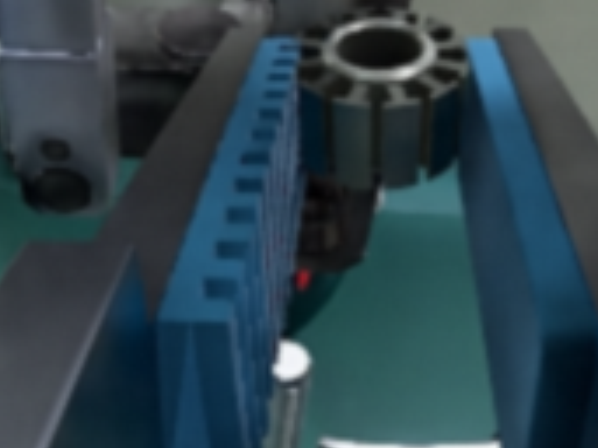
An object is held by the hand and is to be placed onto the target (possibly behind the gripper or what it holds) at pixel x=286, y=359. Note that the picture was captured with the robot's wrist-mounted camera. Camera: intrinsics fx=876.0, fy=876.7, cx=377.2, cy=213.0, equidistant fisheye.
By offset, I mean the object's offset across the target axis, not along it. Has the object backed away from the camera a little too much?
Yes
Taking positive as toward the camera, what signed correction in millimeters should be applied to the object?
+1.5 mm
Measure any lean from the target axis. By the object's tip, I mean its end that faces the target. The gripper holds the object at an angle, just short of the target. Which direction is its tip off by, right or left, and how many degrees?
Right, 9 degrees
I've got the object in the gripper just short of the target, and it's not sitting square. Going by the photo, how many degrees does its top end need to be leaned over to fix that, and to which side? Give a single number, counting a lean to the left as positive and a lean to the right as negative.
-9°
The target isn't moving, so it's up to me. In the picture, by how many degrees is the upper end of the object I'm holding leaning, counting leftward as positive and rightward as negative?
9°
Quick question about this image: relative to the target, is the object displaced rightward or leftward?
It's displaced rightward.
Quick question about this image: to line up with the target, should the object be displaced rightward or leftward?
It should be displaced leftward.
